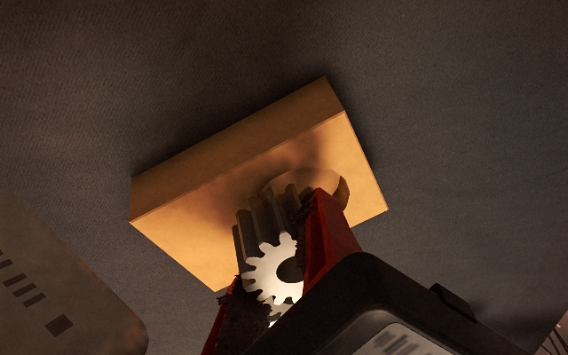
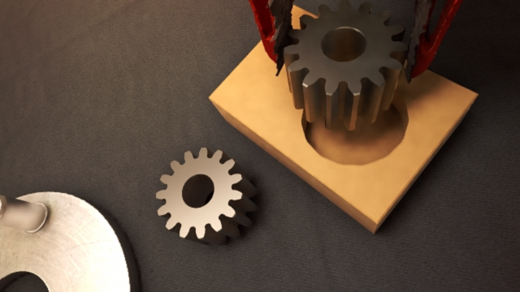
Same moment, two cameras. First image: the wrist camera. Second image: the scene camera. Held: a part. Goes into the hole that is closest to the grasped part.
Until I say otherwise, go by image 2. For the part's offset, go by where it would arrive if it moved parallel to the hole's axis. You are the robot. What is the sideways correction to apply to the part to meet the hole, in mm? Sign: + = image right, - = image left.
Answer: +4.3 mm
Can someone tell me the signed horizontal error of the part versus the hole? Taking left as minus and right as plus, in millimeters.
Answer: -4.3 mm
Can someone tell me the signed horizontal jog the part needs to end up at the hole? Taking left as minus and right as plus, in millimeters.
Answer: +4.3 mm
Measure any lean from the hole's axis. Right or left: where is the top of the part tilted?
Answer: right
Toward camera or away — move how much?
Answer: 9.9 mm toward the camera.
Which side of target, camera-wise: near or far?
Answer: Far.
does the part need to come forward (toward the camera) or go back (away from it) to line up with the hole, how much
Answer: forward, 9.9 mm
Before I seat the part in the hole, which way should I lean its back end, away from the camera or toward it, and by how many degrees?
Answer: Toward the camera, by 2.7 degrees.
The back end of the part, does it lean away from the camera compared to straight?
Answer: Yes
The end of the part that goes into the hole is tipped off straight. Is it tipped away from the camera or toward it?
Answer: toward
